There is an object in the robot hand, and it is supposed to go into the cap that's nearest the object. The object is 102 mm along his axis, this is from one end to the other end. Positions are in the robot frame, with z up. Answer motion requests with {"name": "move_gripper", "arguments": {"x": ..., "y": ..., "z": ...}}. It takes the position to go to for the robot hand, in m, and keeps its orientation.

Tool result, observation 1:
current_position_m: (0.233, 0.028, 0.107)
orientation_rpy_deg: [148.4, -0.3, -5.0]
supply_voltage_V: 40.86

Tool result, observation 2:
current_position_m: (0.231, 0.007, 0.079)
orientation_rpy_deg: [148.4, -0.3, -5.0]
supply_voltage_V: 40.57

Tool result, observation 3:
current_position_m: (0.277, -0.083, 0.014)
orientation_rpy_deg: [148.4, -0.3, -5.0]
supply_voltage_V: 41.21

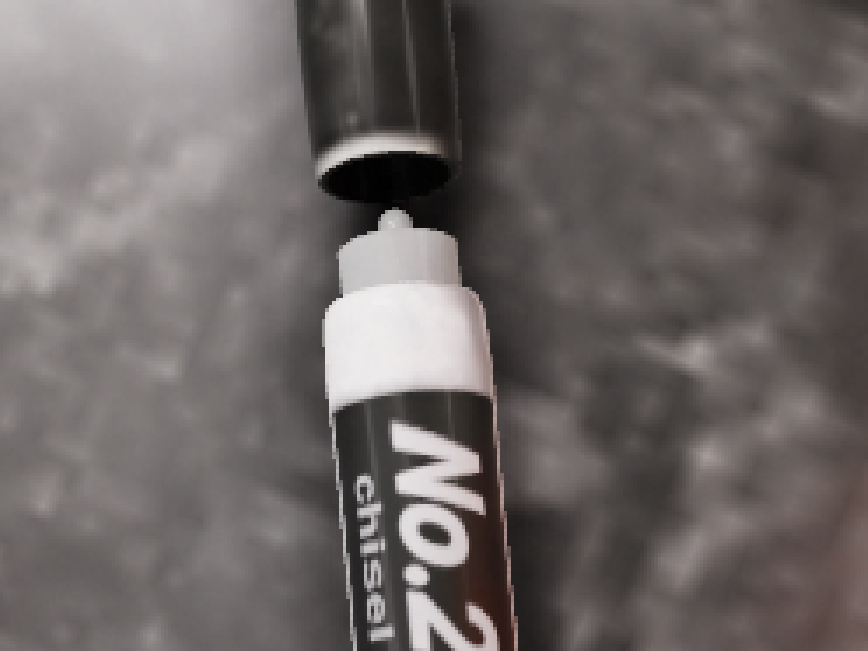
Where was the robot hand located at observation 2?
(0.231, 0.007, 0.079)
